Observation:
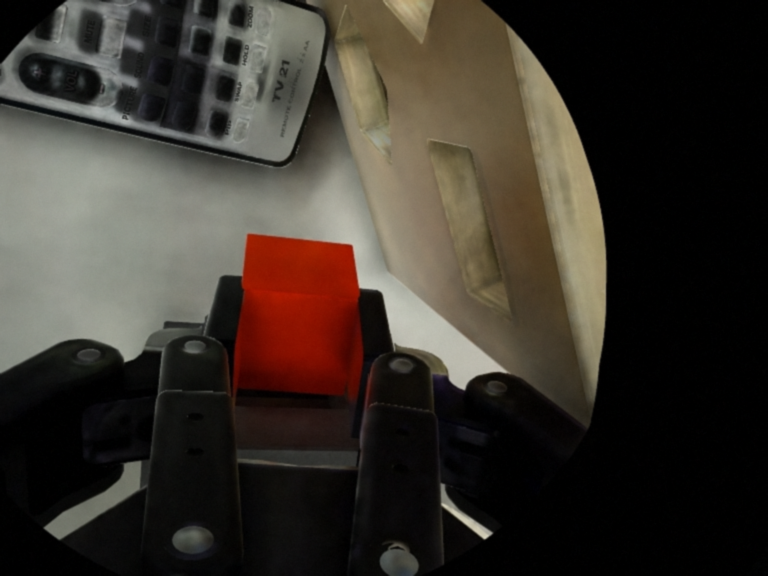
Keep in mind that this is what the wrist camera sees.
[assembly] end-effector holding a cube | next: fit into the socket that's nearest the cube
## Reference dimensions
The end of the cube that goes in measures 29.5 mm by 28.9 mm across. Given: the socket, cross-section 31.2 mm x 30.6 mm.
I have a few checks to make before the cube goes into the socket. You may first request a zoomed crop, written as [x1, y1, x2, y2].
[110, 220, 410, 520]
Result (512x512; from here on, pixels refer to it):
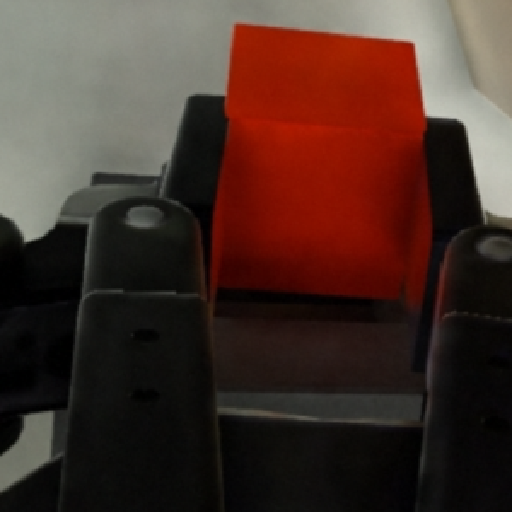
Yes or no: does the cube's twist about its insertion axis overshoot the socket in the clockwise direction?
Yes
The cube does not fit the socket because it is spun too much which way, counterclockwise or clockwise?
clockwise
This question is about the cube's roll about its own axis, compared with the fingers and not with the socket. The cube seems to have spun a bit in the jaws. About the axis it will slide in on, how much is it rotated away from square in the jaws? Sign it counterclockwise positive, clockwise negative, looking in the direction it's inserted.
2°
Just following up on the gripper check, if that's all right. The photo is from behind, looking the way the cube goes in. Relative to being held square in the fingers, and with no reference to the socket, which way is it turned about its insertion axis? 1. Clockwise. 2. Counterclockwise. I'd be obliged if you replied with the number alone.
2
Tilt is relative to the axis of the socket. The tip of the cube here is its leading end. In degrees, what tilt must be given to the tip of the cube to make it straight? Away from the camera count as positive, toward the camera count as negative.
-17°
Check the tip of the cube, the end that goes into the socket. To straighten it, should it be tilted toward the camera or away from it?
Toward the camera
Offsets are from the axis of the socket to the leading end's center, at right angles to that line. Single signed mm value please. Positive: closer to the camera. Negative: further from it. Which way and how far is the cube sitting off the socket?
2.7
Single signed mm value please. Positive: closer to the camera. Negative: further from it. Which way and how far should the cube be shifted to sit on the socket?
-2.7
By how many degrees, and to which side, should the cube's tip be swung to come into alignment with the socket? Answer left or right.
2 degrees, right
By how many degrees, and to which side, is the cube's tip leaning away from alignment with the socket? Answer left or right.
2 degrees, left
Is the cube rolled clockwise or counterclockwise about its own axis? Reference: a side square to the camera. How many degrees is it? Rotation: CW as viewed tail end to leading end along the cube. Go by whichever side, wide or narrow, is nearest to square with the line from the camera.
5° counterclockwise
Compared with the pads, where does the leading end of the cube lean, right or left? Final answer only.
Left
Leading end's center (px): (305, 236)
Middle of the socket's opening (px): (301, 282)
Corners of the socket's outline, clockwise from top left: (204, 245), (378, 253), (409, 323), (210, 317)
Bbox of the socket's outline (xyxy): [204, 245, 409, 323]
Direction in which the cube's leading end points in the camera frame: [-0.18, 0.85, 0.49]
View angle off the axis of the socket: 69°
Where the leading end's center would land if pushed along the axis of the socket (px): (299, 288)
